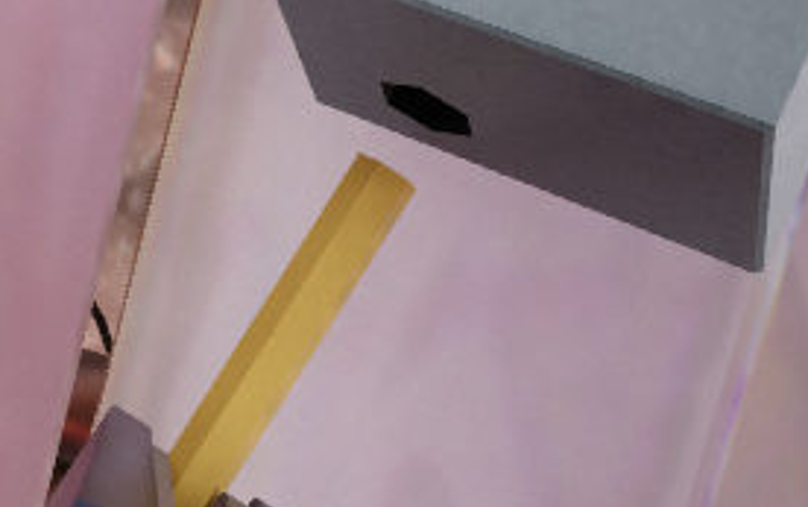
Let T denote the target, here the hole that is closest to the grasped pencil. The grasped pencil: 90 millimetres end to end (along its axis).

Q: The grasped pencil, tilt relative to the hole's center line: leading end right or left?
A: right
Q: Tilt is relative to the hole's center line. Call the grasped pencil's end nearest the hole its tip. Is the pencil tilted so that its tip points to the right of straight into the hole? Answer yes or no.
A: yes
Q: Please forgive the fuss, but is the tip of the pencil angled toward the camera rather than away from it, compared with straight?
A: Yes
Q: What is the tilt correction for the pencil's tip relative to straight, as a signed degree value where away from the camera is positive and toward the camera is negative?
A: +11°
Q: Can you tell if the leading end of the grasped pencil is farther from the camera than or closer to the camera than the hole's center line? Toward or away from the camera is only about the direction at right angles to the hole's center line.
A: farther
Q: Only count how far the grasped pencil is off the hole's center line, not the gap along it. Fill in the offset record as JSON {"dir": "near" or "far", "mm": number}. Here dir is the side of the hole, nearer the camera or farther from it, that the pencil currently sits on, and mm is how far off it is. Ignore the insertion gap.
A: {"dir": "far", "mm": 2.7}
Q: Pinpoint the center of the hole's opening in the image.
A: [426, 109]
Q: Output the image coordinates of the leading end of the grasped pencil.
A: [387, 170]
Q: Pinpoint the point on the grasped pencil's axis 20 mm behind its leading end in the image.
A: [273, 353]
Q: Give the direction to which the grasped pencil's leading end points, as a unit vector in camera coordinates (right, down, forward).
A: [0.54, -0.84, 0.08]
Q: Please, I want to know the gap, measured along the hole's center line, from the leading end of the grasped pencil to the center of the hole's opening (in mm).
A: 6.1
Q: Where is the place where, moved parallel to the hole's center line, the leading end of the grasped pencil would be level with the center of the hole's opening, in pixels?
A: [416, 115]
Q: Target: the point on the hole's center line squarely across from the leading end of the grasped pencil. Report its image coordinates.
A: [397, 165]
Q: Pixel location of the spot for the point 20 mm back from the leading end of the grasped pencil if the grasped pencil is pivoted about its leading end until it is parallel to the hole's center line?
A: [290, 358]
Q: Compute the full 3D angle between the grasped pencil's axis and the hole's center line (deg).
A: 12
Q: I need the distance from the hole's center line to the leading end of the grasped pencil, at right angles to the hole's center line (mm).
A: 2.7
